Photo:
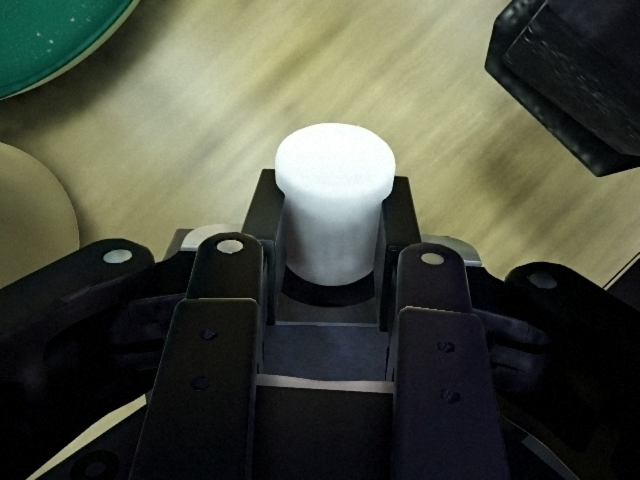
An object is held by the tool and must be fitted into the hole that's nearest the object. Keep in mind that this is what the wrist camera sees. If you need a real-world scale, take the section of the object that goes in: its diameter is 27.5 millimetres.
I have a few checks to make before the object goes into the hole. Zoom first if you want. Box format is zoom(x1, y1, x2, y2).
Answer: zoom(160, 40, 480, 360)
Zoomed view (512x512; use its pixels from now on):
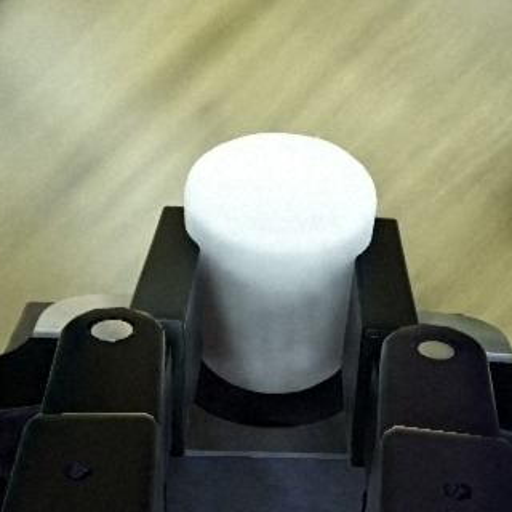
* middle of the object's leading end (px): (272, 339)
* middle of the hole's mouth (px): (269, 375)
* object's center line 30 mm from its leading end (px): (280, 194)
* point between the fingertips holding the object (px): (276, 273)
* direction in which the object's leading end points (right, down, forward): [-0.02, 0.71, 0.70]
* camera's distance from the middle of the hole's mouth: 15.1 cm
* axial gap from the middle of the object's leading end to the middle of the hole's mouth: 4.2 mm
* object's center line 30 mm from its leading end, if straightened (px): (281, 167)
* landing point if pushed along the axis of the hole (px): (271, 360)
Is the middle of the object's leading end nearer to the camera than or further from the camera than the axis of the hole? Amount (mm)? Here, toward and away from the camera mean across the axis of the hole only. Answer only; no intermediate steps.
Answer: further, 4.6 mm
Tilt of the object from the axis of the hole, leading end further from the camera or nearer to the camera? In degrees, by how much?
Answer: further, 16°
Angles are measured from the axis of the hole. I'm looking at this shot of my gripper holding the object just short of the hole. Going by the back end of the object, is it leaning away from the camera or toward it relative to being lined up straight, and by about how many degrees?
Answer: Toward the camera, 16°
